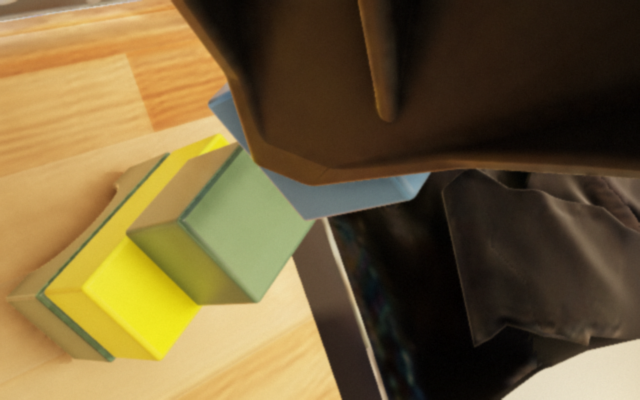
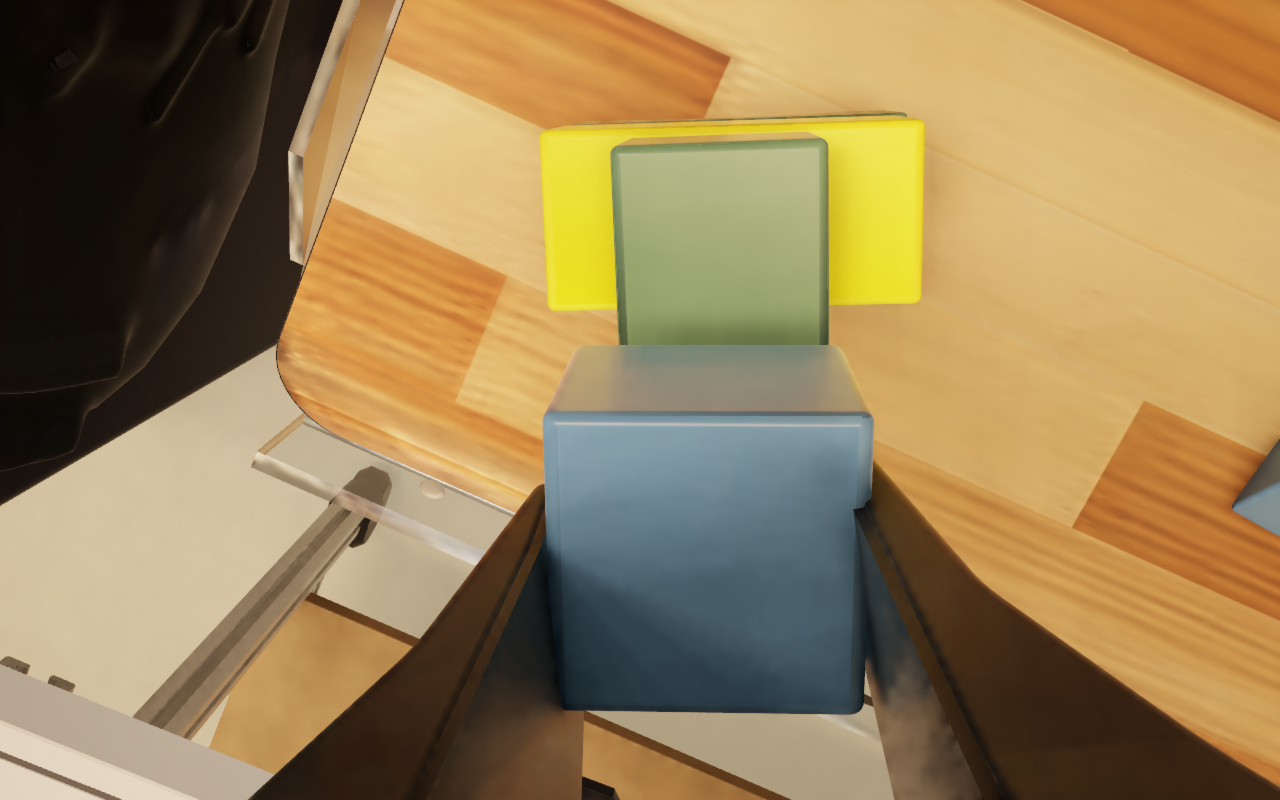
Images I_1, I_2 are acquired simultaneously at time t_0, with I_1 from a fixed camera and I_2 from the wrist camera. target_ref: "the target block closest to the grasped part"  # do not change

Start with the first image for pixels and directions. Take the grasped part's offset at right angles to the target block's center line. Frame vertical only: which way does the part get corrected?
Toward the bottom

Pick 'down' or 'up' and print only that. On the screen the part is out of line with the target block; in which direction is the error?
up

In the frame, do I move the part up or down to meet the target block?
down

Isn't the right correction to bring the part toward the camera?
No

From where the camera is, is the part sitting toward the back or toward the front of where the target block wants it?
front

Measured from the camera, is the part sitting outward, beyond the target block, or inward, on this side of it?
Inward

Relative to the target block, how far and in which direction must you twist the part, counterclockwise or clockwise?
Twist it 2° counterclockwise.
